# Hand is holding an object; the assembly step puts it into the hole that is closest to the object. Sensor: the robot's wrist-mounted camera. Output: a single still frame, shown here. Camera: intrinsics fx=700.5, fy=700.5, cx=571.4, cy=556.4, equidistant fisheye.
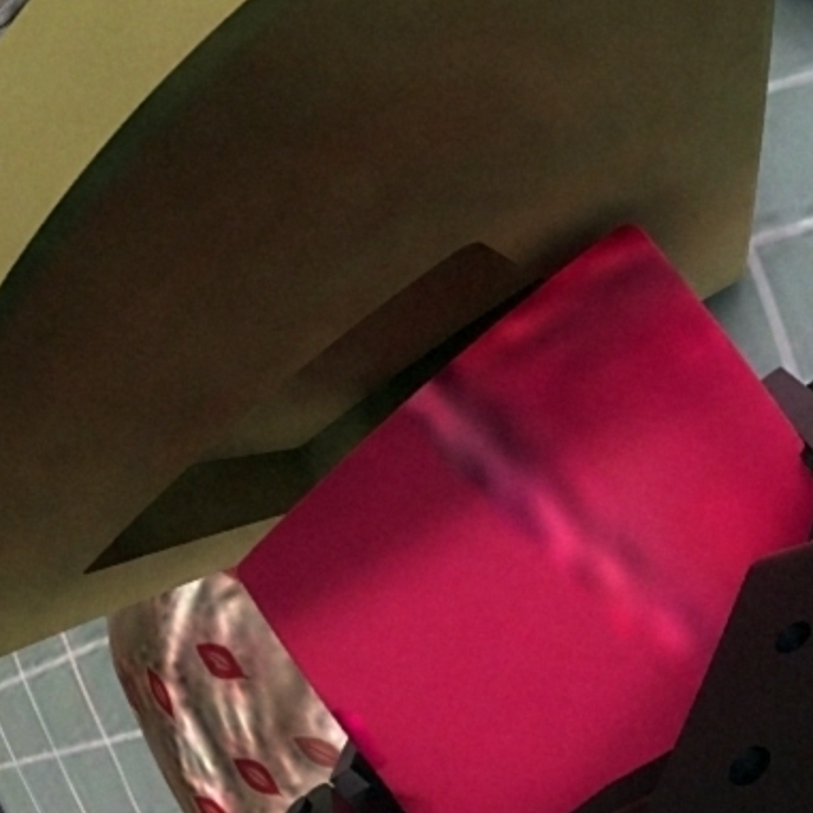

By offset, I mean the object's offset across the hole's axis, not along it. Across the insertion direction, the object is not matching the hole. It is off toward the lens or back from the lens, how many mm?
Back from the lens, 6.7 mm.
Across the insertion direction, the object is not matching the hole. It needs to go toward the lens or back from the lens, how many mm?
Toward the lens, 6.7 mm.
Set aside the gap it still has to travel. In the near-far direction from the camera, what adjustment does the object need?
Move it nearer the camera.
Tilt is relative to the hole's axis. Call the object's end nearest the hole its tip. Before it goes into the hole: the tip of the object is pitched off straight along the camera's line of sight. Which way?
Away from the lens
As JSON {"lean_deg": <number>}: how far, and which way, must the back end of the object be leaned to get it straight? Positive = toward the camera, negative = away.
{"lean_deg": -4}
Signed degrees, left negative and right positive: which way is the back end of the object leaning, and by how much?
+6°
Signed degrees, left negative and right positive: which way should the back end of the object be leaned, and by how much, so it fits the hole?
-6°
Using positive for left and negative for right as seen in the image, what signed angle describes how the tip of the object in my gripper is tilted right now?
6°
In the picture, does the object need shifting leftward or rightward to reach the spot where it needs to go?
It needs shifting leftward.
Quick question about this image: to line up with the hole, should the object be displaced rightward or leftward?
It should be displaced leftward.
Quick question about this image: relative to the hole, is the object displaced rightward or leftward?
It's displaced rightward.
